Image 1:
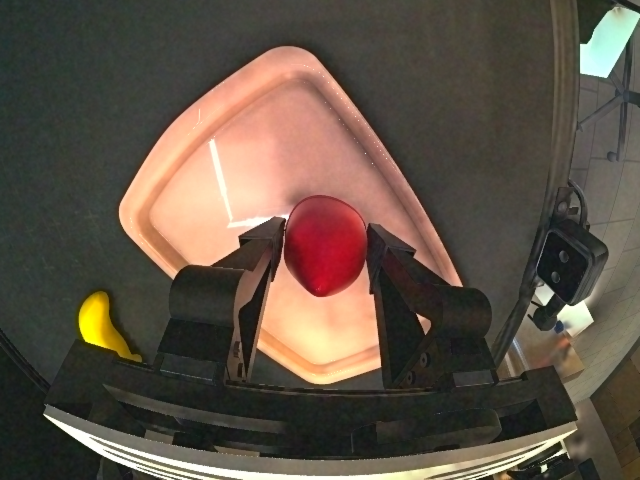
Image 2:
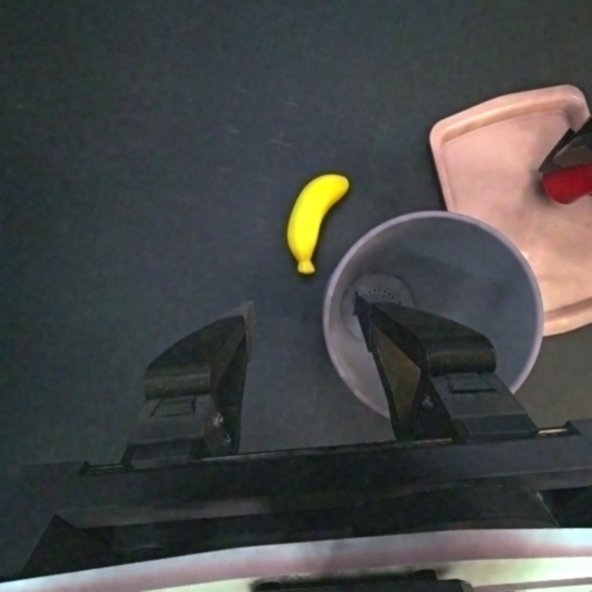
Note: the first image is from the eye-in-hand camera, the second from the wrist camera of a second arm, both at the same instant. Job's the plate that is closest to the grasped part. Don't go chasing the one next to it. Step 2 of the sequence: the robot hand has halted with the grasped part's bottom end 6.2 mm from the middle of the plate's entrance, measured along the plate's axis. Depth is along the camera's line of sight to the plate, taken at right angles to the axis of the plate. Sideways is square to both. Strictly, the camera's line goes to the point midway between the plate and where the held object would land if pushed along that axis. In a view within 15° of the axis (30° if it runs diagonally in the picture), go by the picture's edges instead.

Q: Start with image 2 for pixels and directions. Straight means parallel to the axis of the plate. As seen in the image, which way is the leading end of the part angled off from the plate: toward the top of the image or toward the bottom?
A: bottom
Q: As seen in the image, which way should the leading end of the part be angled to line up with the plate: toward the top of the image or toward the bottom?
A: top
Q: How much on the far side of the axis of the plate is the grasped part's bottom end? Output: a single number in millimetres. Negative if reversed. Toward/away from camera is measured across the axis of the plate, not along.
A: 25.8
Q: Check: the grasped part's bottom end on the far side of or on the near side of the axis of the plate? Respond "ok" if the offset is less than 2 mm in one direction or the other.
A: far side
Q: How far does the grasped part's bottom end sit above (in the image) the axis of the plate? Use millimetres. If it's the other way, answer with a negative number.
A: 18.0
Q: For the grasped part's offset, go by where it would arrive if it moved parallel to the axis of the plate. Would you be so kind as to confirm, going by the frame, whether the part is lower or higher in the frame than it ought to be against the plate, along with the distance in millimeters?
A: Higher, 18.0 mm
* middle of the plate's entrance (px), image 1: [311, 273]
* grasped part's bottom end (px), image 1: [323, 234]
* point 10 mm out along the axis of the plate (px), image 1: [310, 284]
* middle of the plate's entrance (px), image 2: [535, 212]
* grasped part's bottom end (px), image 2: [561, 181]
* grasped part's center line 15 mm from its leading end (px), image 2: [580, 172]
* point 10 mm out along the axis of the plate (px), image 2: [546, 209]
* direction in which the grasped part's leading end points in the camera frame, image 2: [-0.04, 0.10, 0.99]
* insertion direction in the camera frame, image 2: [0.01, -0.01, 1.00]
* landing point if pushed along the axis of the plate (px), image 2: [555, 184]
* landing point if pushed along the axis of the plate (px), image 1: [323, 228]
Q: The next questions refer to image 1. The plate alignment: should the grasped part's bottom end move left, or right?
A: left
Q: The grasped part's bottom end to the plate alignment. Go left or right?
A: left
